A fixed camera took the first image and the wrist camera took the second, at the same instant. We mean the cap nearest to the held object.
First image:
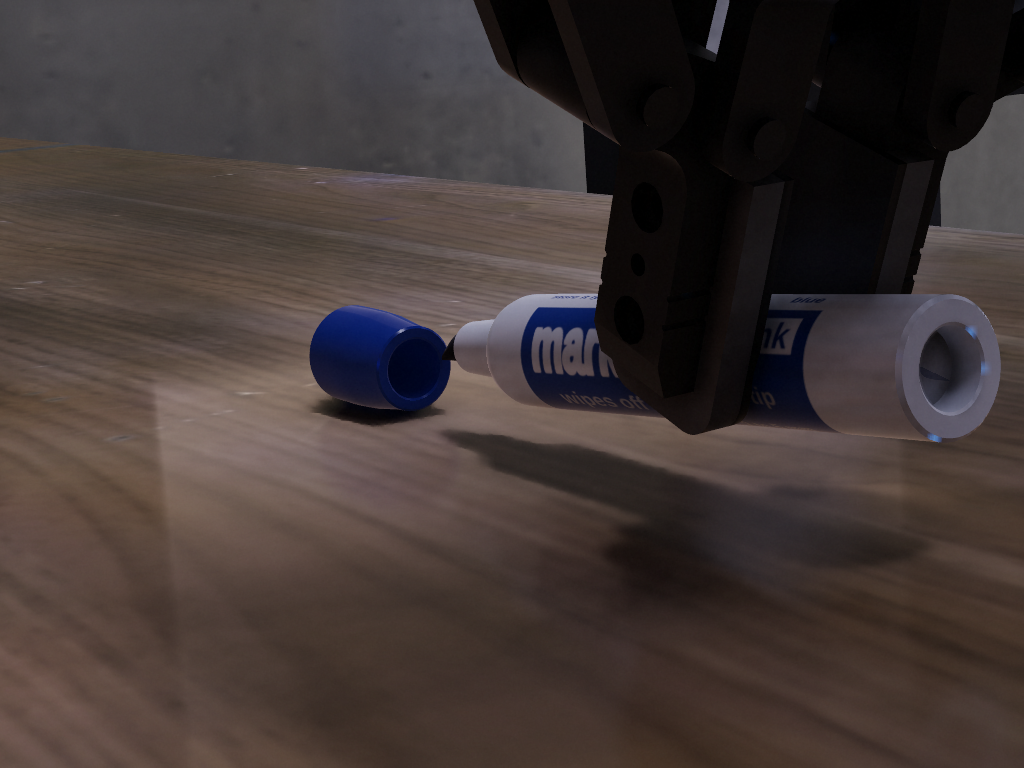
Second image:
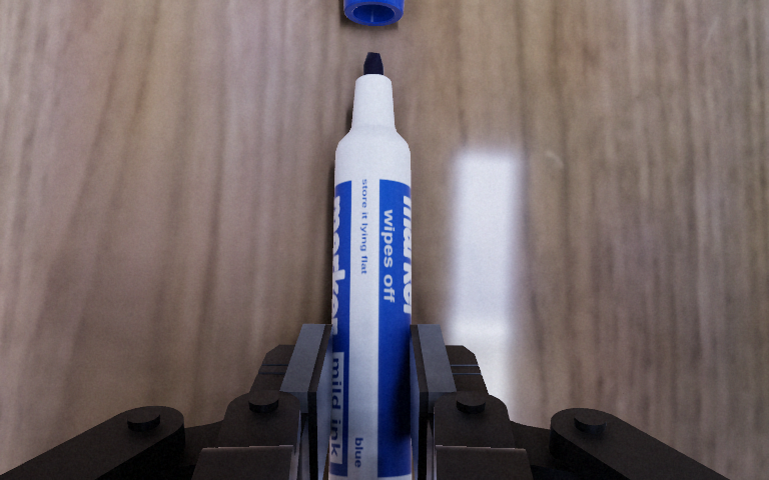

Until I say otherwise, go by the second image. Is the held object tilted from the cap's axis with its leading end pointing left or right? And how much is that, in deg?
left, 1 degree
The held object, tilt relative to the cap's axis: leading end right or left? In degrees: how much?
left, 1 degree
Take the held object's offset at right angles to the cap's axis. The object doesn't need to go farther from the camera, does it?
Yes, it does.
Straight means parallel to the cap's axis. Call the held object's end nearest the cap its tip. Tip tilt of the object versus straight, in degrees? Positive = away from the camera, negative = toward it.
+5°
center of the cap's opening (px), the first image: (414, 368)
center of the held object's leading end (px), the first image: (445, 351)
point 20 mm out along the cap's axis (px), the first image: (474, 383)
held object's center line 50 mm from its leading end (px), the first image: (618, 359)
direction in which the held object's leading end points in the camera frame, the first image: [-0.55, -0.04, 0.83]
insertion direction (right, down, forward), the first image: [-0.54, -0.13, 0.83]
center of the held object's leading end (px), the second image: (371, 49)
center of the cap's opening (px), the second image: (373, 14)
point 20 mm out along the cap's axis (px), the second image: (371, 89)
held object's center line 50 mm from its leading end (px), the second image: (369, 246)
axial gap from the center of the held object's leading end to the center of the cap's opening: 1.14 cm
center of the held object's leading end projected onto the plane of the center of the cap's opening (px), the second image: (373, 6)
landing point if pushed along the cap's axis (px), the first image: (412, 343)
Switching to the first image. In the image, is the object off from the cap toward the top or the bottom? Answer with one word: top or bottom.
top
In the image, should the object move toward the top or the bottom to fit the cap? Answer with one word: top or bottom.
bottom
